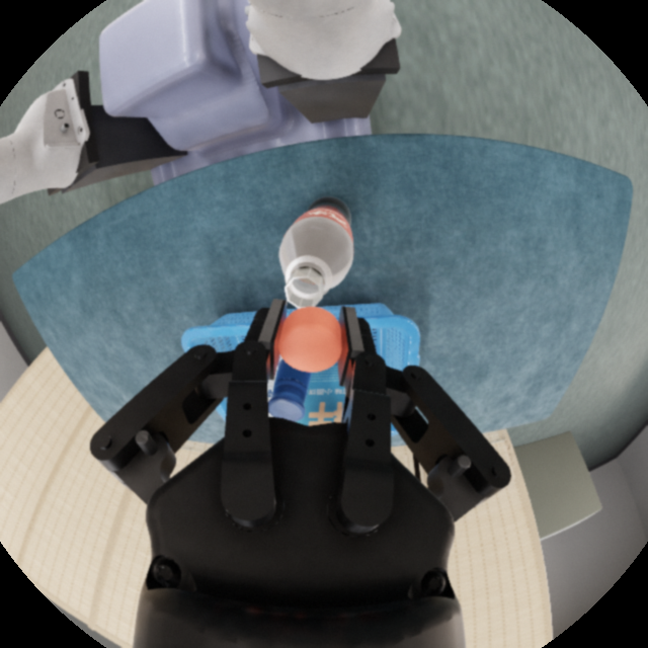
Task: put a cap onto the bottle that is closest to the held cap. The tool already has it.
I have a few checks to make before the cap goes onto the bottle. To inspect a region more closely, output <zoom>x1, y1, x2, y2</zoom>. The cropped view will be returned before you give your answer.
<zoom>270, 240, 390, 360</zoom>
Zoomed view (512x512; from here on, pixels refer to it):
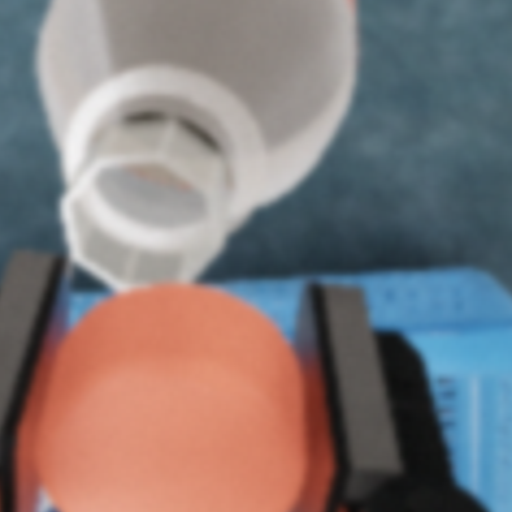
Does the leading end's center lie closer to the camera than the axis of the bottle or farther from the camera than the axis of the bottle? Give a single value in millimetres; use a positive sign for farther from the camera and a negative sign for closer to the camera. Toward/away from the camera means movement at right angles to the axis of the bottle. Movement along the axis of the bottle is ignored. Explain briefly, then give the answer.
Leading end at (177, 382), bottle at (141, 226)
Gap along the axis ≈ 34.2 mm
Pushed straight on, it lands at (205, 243)
Its miss has a component of 0.9 px farther from the camera
Scale that way ≈ 6.04 px/mm
Offset = 0.9 / 6.04 = 0.1 mm
Answer: 0.1
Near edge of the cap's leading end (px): (205, 280)
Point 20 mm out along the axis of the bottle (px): (119, 299)
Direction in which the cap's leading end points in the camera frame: [0.02, -0.57, 0.82]
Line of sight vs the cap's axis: 36°
